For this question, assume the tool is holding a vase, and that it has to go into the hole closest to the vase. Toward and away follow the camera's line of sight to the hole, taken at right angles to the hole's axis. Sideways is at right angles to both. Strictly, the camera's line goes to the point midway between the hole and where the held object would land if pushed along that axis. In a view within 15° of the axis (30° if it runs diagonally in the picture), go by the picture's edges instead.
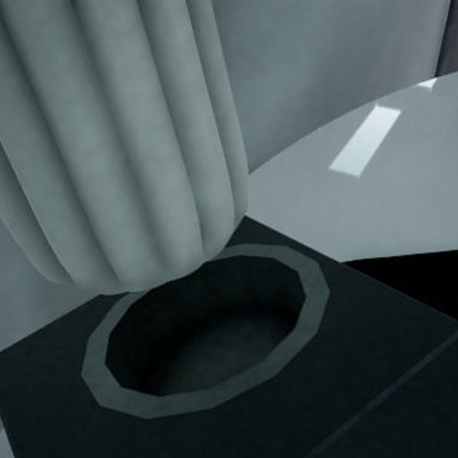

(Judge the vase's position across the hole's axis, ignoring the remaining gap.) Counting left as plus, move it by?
-5 mm
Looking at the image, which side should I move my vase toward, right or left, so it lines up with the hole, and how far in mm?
Right, 5 mm
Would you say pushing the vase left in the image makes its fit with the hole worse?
Yes
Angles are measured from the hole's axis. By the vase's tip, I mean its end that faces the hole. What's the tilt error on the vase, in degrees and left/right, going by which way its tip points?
5° left
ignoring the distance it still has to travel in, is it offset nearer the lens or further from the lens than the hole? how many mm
nearer the lens, 1 mm
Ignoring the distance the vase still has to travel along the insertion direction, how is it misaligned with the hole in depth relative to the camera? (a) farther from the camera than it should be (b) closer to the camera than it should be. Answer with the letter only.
b
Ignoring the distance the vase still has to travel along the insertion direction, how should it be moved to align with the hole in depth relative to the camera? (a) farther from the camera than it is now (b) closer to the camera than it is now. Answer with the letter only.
a
